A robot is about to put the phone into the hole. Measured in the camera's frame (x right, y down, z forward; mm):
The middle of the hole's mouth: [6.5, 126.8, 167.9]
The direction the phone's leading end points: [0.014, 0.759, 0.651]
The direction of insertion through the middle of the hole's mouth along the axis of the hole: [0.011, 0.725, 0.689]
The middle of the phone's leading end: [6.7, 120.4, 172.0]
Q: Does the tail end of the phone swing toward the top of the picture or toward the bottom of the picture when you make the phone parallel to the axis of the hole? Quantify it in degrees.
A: 3° down
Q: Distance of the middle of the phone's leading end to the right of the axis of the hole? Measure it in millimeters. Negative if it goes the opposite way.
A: 0.2
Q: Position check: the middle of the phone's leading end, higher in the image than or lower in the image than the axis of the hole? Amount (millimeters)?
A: 7.4 mm higher
